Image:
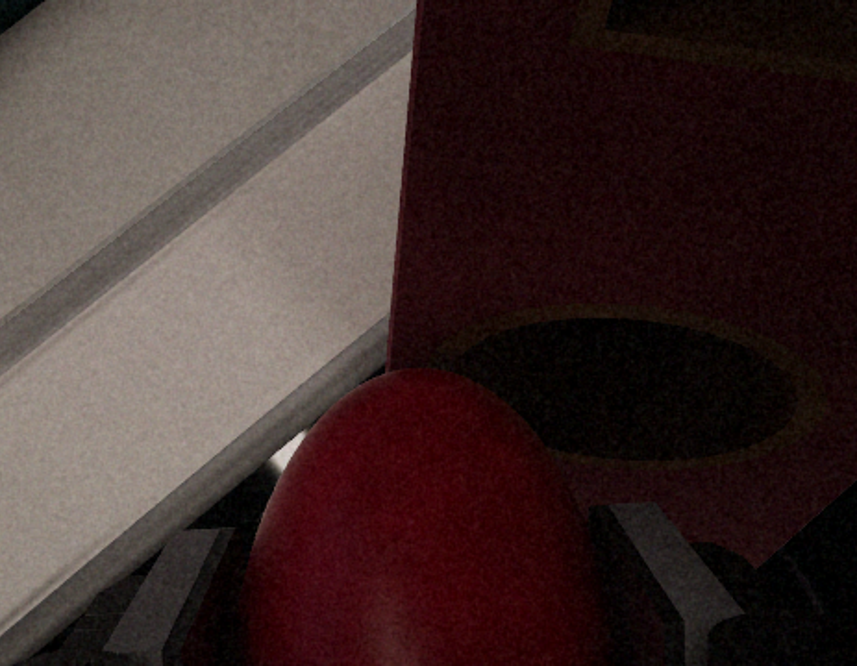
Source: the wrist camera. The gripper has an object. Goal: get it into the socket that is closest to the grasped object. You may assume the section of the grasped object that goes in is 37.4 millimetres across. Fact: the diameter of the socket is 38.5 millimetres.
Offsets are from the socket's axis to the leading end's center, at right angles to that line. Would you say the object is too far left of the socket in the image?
Yes
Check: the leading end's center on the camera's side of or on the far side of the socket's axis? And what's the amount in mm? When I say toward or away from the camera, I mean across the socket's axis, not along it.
camera's side, 4 mm
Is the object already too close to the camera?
Yes
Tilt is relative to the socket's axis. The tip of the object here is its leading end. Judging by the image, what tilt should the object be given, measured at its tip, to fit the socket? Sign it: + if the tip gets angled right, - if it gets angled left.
9°
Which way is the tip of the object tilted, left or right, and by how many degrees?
Left, 9 degrees
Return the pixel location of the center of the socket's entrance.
(618, 397)
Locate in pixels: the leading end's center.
(419, 377)
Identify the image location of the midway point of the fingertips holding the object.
(419, 622)
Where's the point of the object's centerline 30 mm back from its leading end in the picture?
(423, 640)
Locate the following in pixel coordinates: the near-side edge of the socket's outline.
(641, 320)
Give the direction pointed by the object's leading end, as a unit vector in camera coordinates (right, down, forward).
[0.02, -0.89, 0.46]
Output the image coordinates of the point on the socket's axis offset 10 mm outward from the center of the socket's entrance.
(613, 478)
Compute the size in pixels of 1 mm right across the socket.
8.9
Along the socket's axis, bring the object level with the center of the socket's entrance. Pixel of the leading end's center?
(421, 361)
